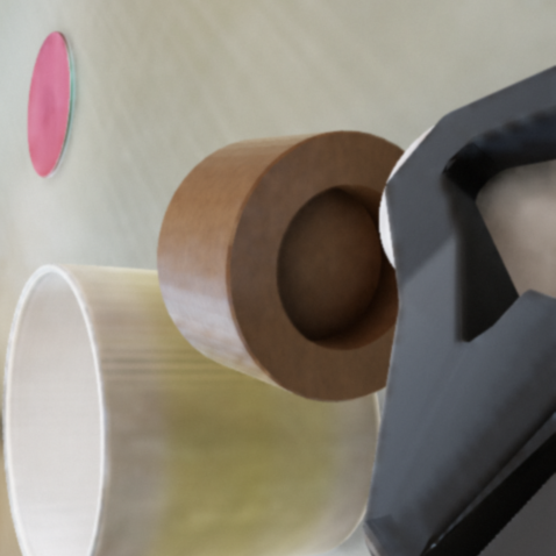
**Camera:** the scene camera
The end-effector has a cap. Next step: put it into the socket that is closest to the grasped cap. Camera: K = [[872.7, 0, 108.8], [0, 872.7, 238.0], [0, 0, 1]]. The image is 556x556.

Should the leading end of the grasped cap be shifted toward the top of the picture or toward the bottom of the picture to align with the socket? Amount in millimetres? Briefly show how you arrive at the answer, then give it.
Leading end at (481, 206), socket at (348, 267)
Gap along the axis ≈ 37.2 mm
Pushed straight in, it lands at (333, 201)
Its miss has a component of 65.0 px toward the top of the picture
Scale that way ≈ 5.22 px/mm
Offset = 65.0 / 5.22 = 12.5 mm
Answer: Down, 12.5 mm

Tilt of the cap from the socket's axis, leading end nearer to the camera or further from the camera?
Further

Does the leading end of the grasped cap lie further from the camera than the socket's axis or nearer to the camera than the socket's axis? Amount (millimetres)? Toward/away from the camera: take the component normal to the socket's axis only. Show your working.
Leading end at (481, 206), socket at (348, 267)
Gap along the axis ≈ 37.2 mm
Pushed straight in, it lands at (333, 201)
Its miss has a component of 21.4 px nearer to the camera
Scale that way ≈ 4.36 px/mm
Offset = 21.4 / 4.36 = 4.9 mm
Answer: Nearer, 4.9 mm

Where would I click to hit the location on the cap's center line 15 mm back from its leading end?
(530, 244)

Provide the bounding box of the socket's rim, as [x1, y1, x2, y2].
[276, 184, 414, 350]

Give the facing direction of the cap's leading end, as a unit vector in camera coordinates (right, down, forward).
[-0.04, -0.37, 0.93]
